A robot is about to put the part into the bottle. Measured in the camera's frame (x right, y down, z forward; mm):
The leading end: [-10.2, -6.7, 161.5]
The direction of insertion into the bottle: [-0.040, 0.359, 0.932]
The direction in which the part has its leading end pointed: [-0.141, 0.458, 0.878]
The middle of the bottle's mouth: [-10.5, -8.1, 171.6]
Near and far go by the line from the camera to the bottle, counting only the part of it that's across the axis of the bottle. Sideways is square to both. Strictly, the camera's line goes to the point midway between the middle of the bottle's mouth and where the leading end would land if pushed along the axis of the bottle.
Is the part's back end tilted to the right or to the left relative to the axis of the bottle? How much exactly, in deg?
6° right
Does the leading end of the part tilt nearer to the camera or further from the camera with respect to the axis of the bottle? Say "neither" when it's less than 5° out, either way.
nearer
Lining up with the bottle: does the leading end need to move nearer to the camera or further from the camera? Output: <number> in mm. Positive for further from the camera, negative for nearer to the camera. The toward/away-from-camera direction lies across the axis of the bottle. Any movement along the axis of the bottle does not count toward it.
5
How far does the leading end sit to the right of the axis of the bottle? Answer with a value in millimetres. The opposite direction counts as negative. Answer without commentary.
0
